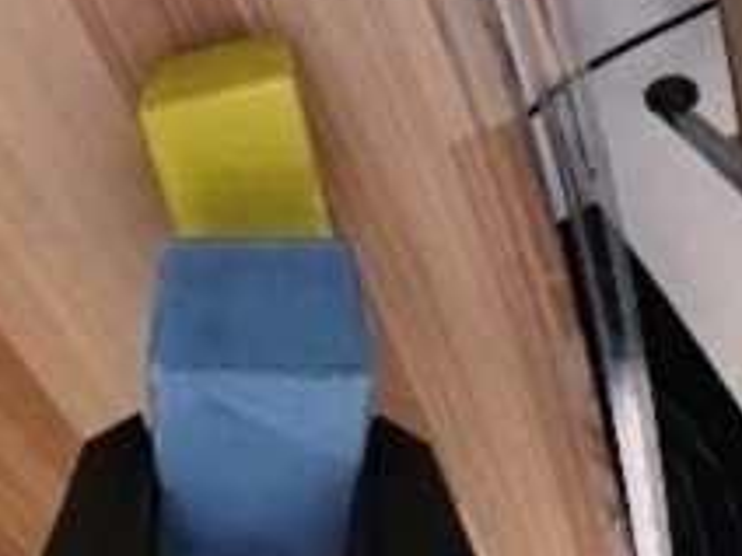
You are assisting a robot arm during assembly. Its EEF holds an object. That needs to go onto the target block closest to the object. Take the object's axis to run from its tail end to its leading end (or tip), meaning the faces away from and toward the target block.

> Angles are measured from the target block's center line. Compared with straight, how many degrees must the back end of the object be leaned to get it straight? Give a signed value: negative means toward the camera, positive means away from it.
-5°
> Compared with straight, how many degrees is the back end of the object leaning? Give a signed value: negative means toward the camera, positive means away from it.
+5°
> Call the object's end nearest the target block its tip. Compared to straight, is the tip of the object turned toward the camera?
Yes
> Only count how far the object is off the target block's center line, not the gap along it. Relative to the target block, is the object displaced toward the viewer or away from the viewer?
Away from the viewer
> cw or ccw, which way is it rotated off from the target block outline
cw
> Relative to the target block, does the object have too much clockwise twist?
Yes.
